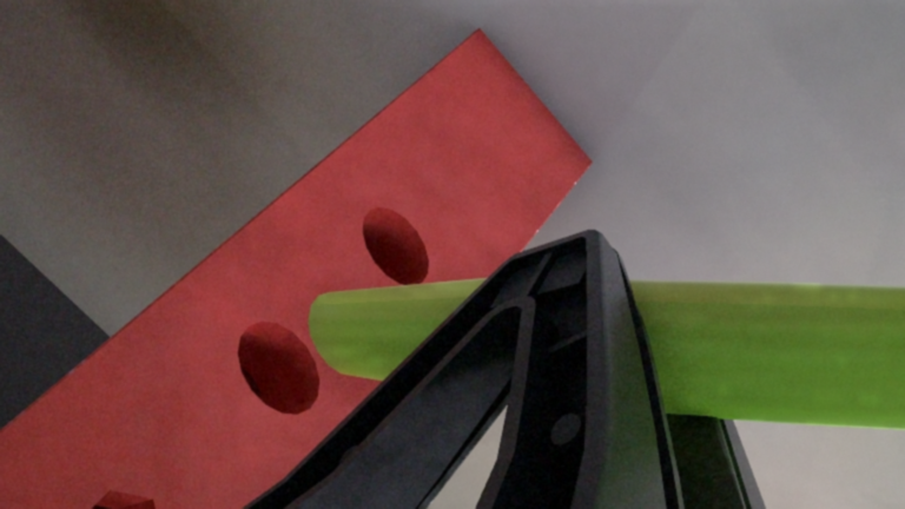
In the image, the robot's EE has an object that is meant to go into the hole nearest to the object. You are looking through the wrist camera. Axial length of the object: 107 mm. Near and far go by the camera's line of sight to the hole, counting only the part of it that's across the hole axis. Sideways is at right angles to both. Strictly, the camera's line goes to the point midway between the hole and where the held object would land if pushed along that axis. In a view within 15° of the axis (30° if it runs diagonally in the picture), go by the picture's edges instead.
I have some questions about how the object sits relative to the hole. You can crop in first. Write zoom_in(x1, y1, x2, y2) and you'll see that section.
zoom_in(190, 150, 500, 460)
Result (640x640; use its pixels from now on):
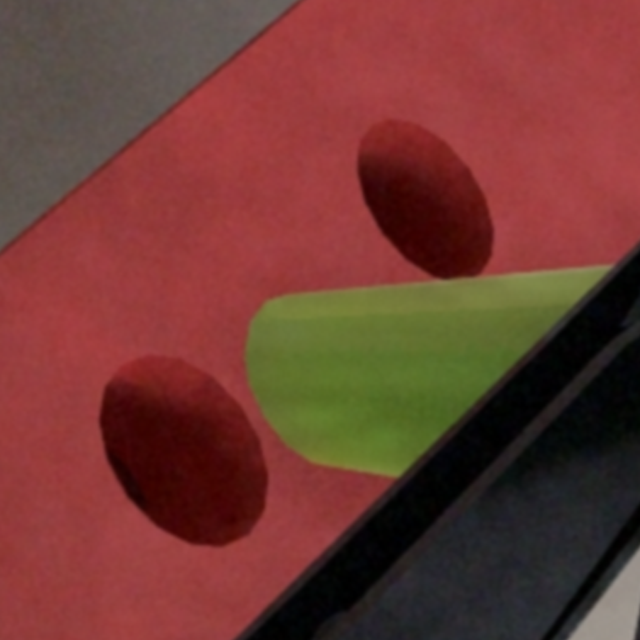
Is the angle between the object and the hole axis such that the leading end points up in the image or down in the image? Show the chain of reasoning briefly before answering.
Leading end at (294, 380)
20 mm back along its center line: (419, 386)
If it were straight, that would be at (402, 319)
The difference has a component of 66.9 px down in the image
At about 13.23 px/mm, that's 66.9 / 13.23 = 5.1 mm
Its rear end leans asin(5.1 / 20) = 15° that way, so its leading end points up in the image
=> up
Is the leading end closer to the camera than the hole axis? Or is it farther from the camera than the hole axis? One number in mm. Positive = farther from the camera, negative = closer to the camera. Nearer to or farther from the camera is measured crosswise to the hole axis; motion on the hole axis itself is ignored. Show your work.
Leading end at (294, 380), hole at (185, 449)
Gap along the axis ≈ 26.4 mm
Pushed straight in, it lands at (185, 442)
Its miss has a component of 3.3 px farther from the camera
Scale that way ≈ 9.67 px/mm
Offset = 3.3 / 9.67 = 0.3 mm
=> 0.3
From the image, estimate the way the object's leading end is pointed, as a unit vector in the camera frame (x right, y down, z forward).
[-0.60, 0.06, 0.80]
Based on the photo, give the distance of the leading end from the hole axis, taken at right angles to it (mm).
0.7
